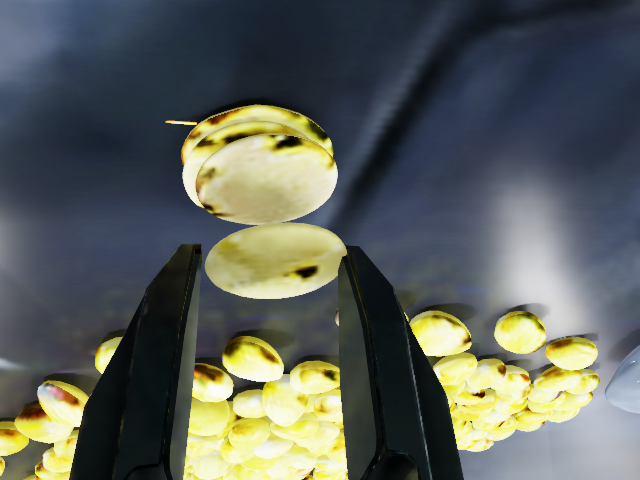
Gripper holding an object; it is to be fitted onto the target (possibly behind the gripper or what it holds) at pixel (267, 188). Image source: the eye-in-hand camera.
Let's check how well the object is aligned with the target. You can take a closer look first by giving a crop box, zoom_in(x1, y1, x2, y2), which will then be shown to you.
zoom_in(150, 50, 430, 330)
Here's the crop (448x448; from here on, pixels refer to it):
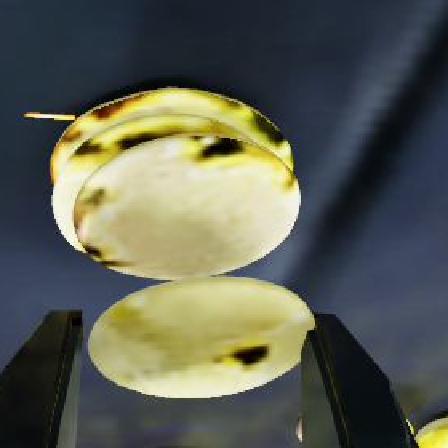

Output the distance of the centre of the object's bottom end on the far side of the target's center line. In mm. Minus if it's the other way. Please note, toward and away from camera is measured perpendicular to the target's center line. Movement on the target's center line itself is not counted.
7.3

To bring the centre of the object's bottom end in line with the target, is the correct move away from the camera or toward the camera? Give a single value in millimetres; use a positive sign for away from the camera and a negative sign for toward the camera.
-7.3

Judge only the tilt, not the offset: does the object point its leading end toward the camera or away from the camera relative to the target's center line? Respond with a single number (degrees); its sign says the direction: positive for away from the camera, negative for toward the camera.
-1

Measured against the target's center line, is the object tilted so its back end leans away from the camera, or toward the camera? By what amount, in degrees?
away, 1°
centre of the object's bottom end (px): (202, 331)
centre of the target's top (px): (187, 221)
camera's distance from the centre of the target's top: 13.3 cm
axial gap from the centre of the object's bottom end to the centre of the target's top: 14.7 mm
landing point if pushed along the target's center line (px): (192, 249)
